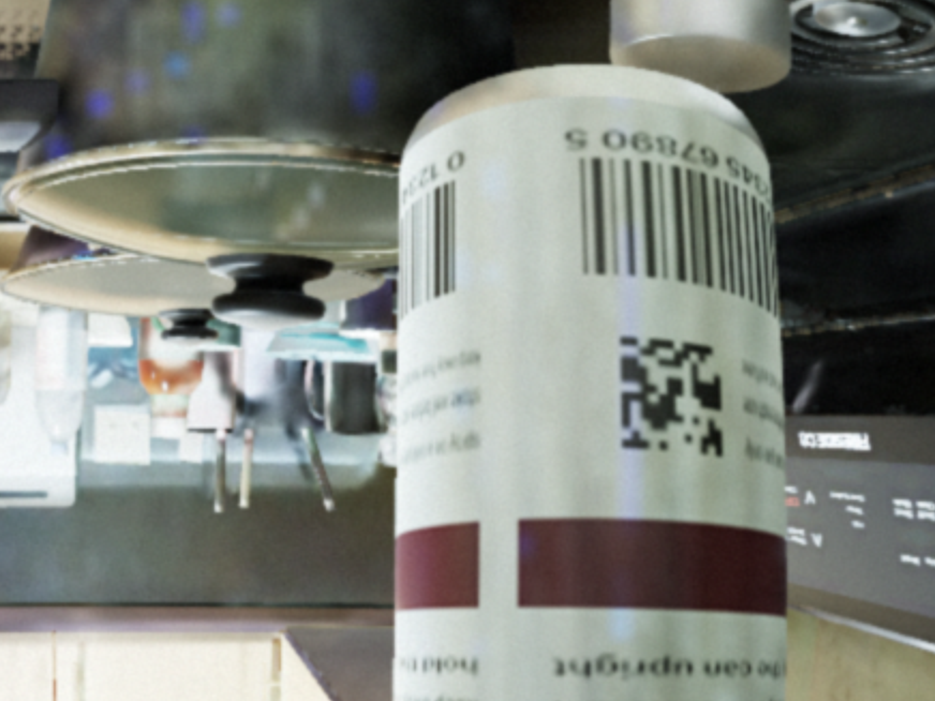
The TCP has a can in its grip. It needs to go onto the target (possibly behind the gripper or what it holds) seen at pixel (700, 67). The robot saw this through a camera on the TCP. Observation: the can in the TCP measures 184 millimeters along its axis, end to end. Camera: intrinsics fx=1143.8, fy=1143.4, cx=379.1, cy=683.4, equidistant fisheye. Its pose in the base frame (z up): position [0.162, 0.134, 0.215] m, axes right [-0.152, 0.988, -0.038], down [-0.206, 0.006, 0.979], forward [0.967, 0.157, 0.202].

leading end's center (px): (583, 143)
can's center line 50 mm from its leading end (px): (591, 478)
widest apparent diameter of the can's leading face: 346 px
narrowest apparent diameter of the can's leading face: 147 px
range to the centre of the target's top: 17.3 cm
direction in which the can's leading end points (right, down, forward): [0.01, -1.00, -0.03]
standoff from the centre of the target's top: 12 mm
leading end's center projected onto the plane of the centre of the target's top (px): (584, 69)
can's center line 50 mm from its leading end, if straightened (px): (571, 481)
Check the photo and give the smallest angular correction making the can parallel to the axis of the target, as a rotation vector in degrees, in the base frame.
[0, 10, 0]
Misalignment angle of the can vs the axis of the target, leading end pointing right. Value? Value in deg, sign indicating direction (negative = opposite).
-4
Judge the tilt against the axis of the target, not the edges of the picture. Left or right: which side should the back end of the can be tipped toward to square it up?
Left
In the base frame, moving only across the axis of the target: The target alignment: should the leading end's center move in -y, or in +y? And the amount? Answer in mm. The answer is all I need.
+y, 14 mm
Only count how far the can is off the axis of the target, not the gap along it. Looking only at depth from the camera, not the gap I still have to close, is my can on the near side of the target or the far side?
It's on the far side.
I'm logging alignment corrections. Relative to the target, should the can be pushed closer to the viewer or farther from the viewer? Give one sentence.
It should be pushed closer to the viewer.
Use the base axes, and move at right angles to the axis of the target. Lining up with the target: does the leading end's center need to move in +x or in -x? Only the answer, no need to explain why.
-x
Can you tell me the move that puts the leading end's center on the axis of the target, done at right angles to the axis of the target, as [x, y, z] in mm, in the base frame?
[-9.2, 14.5, 0.0]
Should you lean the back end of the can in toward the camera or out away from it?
away
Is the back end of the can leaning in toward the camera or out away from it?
toward
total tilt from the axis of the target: 10 degrees
